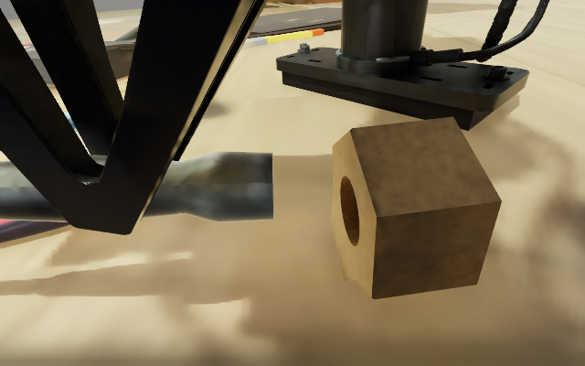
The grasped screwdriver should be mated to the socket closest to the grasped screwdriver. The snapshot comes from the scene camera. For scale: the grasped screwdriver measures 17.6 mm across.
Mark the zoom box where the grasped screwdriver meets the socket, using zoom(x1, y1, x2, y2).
zoom(100, 0, 430, 330)
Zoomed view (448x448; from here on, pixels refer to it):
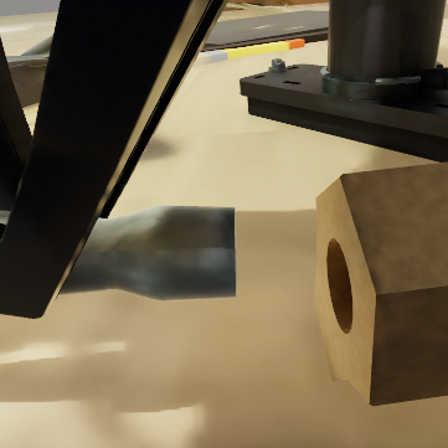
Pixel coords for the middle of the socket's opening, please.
[338, 285]
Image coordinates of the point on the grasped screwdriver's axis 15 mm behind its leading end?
[154, 253]
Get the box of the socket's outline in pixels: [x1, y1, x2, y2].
[326, 238, 352, 333]
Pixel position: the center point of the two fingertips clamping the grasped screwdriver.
[29, 276]
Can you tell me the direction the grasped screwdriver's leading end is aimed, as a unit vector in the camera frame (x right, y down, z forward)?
[1.00, -0.02, 0.05]
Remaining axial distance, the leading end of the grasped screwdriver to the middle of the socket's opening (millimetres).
20 mm
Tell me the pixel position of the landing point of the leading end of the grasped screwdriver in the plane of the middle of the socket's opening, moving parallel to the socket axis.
[338, 239]
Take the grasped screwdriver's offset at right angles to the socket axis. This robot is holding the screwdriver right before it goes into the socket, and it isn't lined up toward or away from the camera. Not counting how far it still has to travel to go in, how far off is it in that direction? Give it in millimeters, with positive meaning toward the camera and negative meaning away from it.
+5 mm
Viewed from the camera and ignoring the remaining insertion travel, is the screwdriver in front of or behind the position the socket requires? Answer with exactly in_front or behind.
in_front
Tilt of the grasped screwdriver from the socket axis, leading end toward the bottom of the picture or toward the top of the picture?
down
